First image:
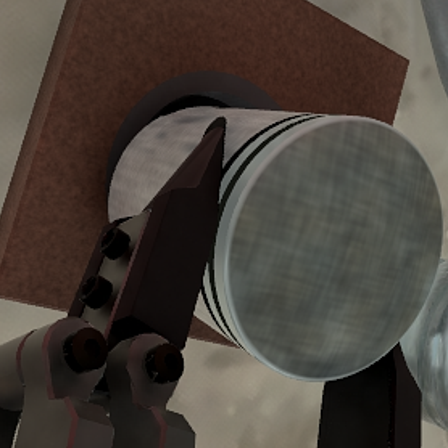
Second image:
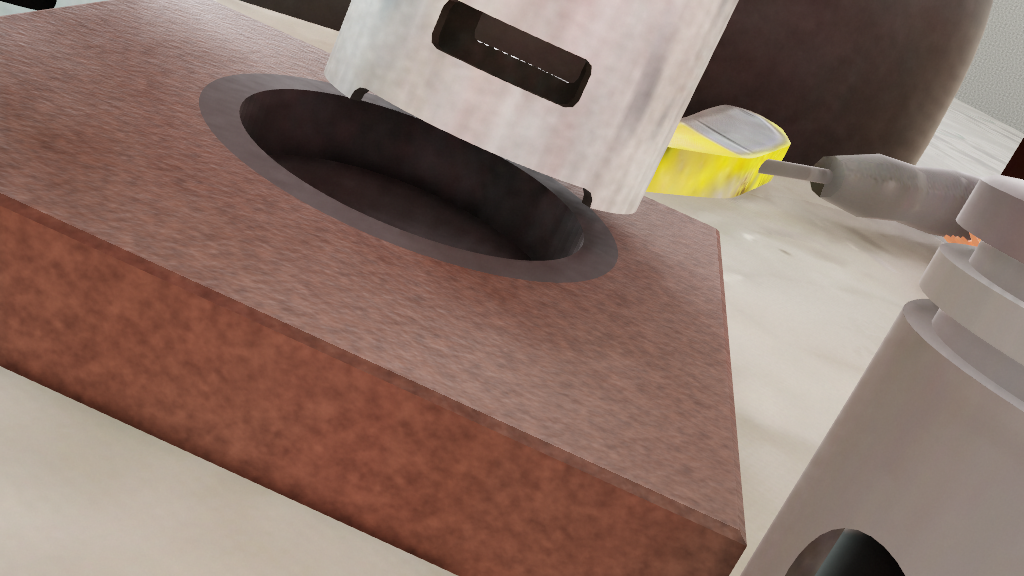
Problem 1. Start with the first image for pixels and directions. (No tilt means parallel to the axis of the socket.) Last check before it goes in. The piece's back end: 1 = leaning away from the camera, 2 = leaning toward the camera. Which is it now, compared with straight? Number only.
2

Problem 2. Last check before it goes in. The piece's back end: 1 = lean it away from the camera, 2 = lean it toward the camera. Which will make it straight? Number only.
1

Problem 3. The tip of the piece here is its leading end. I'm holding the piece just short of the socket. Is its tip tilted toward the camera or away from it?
Away from the camera.

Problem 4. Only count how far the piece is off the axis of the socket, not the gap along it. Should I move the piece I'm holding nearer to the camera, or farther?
I should move it farther.

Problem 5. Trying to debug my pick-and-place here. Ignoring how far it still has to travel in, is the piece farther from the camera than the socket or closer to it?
Closer

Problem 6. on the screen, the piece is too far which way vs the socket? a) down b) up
a

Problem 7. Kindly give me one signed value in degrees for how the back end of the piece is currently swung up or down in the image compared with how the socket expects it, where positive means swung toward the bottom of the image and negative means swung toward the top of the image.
+6°

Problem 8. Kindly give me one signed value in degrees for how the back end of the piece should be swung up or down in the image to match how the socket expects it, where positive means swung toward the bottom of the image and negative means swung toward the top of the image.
-6°
